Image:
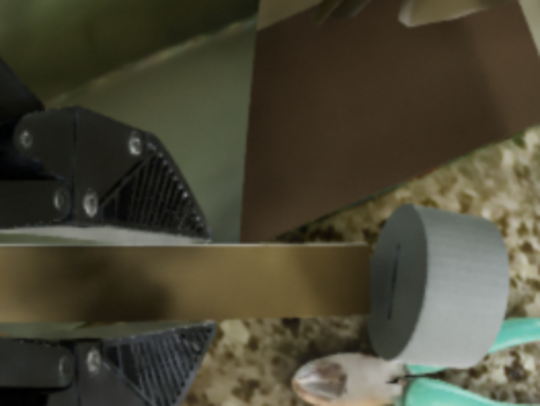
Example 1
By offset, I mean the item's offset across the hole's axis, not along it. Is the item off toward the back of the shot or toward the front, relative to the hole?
Toward the back

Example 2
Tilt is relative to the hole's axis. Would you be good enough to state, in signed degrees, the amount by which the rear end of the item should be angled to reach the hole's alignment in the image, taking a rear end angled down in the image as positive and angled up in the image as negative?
-9°
